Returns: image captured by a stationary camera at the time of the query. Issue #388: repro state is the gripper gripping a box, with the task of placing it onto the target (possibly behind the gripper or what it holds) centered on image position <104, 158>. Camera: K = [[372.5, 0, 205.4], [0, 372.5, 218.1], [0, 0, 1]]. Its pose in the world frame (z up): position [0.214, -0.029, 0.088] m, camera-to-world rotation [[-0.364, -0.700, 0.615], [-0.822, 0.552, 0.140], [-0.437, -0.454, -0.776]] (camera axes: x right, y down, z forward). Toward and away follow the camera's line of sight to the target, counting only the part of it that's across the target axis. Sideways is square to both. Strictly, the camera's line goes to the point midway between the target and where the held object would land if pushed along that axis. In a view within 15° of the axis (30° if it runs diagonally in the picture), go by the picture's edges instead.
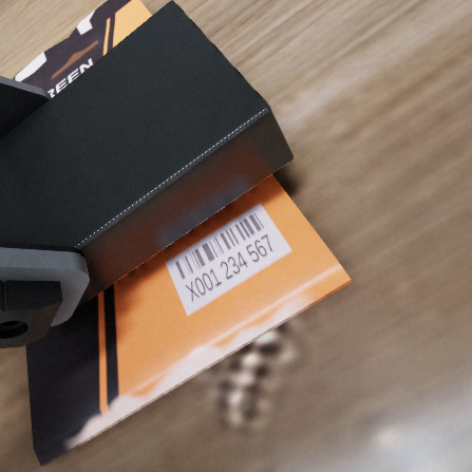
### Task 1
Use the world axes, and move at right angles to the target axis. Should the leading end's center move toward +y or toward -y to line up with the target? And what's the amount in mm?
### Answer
+y, 8 mm
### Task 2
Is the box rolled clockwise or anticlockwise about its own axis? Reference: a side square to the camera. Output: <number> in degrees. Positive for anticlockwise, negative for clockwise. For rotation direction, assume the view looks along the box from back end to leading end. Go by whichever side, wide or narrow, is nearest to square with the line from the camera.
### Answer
-19.3
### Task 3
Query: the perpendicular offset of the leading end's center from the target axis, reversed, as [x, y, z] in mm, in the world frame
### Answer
[24.1, 8.2, 0.0]
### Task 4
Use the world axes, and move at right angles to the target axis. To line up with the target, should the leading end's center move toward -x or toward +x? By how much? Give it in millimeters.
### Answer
+x, 24 mm
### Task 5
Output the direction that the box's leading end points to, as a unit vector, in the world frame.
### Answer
[-0.01, -0.02, -1.00]
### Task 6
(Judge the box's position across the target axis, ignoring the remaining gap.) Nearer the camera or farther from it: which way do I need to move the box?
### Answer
Farther from it.
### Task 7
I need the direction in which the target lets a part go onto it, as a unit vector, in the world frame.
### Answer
[0.00, 0.00, -1.00]
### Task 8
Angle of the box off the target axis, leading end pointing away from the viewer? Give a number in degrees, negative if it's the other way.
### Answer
-1.0
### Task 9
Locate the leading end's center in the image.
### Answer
(125, 176)
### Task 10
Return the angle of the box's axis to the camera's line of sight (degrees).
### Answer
53.2 degrees
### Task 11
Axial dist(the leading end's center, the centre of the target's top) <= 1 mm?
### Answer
No
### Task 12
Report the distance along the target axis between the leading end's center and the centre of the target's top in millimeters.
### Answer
7 mm
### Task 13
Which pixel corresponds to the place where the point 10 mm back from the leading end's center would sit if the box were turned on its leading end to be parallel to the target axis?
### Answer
(105, 158)
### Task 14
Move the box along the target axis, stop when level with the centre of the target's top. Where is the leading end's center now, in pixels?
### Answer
(137, 187)
